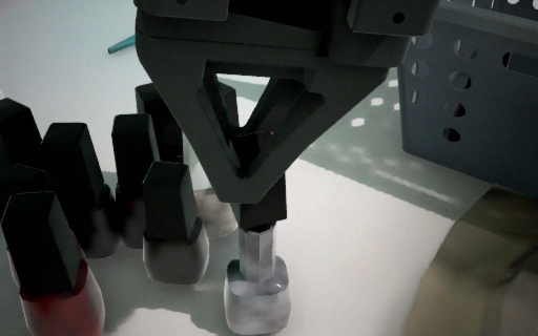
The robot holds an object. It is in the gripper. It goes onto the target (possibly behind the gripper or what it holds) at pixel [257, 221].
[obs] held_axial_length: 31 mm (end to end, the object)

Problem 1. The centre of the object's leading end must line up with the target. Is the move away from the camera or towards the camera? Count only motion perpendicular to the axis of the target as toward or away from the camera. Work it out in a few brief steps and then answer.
Lower end at x=256, y=207, target at x=257, y=221
Gap along the axis ≈ 4.0 mm
Pushed straight on, it lands at x=256, y=214
Its miss has a component of 7.5 px away from the camera
Scale that way ≈ 1.77 px/mm
Offset = 7.5 / 1.77 = 4.2 mm
Answer: towards

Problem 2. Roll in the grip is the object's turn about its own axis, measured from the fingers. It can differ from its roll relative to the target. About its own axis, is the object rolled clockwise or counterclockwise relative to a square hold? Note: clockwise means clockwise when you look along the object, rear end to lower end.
counterclockwise
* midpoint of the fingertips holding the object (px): x=236, y=181
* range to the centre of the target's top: 21.9 cm
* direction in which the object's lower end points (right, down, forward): [-0.01, 0.77, 0.64]
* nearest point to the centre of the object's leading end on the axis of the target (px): x=257, y=214
